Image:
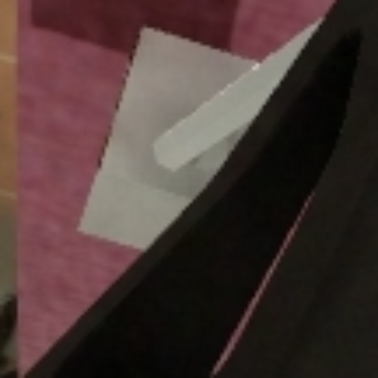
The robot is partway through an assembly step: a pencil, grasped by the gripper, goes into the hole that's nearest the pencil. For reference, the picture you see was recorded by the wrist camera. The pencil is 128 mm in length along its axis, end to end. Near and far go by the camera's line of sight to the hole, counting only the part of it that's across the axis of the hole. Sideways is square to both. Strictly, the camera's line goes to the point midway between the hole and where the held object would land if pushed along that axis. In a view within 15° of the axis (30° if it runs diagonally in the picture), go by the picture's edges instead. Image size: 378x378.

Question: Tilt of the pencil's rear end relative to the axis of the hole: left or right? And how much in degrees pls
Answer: Right, 16 deg

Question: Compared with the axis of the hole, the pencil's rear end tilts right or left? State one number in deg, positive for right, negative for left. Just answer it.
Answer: 16
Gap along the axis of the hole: 7.7 mm

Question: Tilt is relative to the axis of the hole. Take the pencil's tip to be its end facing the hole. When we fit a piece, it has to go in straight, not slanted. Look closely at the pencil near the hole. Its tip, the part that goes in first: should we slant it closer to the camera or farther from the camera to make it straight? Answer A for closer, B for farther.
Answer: B
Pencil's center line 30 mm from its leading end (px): [274, 78]
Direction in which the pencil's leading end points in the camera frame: [-0.51, 0.31, 0.80]
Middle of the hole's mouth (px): [199, 140]
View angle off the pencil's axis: 35 deg
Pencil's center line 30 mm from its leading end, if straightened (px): [207, 72]
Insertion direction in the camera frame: [-0.21, 0.32, 0.92]
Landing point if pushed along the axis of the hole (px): [161, 168]
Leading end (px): [169, 151]

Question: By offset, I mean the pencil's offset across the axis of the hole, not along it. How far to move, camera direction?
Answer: 7.5 mm away from the camera.
